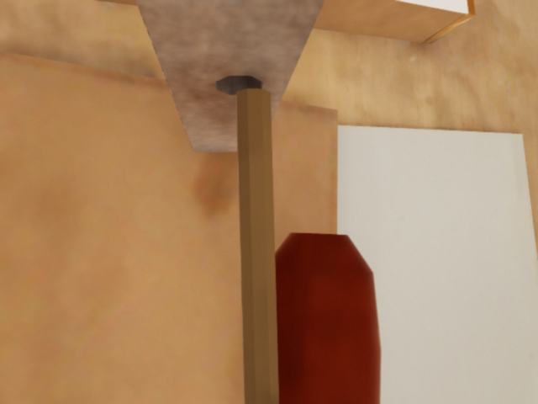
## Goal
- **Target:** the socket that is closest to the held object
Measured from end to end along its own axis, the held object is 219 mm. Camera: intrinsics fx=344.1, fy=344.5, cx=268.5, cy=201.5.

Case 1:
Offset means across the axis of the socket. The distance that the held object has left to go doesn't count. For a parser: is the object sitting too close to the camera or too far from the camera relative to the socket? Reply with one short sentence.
It is too close to the camera.
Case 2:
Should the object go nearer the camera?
No
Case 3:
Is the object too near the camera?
Yes
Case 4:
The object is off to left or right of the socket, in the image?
Right
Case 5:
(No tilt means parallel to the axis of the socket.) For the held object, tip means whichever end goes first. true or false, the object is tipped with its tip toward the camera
true
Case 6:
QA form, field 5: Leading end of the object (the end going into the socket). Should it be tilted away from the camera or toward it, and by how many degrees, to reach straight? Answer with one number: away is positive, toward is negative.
4.6°
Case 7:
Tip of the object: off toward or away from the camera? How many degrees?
Toward, 4.6°
